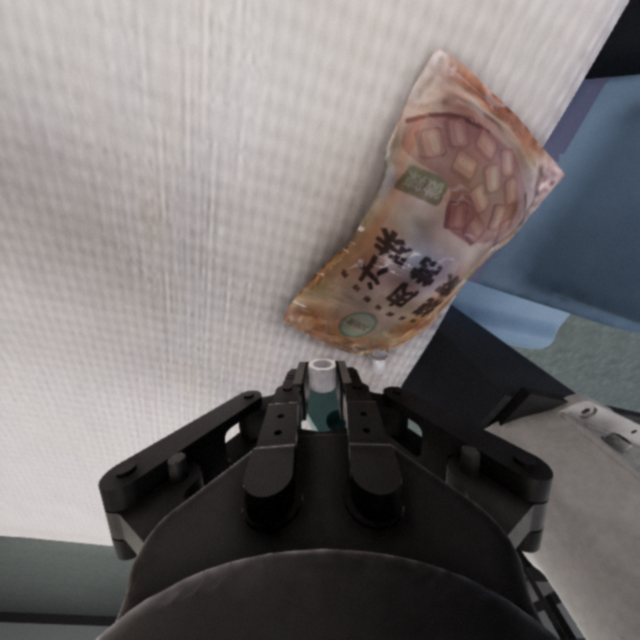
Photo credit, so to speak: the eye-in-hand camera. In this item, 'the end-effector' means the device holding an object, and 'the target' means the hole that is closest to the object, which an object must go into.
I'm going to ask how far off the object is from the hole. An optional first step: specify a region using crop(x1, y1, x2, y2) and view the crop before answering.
crop(280, 350, 400, 470)
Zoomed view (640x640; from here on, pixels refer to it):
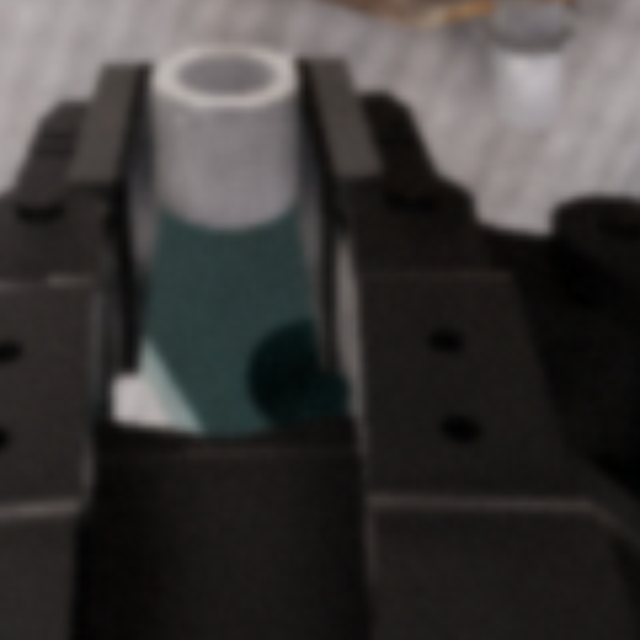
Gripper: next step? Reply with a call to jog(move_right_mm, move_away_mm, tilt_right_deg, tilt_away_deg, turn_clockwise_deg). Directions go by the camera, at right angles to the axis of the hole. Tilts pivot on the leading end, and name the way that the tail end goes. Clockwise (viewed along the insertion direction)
jog(8.2, 3.7, -8, -14, 0)
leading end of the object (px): (226,192)
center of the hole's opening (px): (312,374)
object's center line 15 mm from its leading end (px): (226,85)
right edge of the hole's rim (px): (378,364)
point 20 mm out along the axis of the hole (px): (299,278)
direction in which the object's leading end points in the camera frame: [0.00, 0.98, 0.21]
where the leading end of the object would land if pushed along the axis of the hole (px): (261,404)
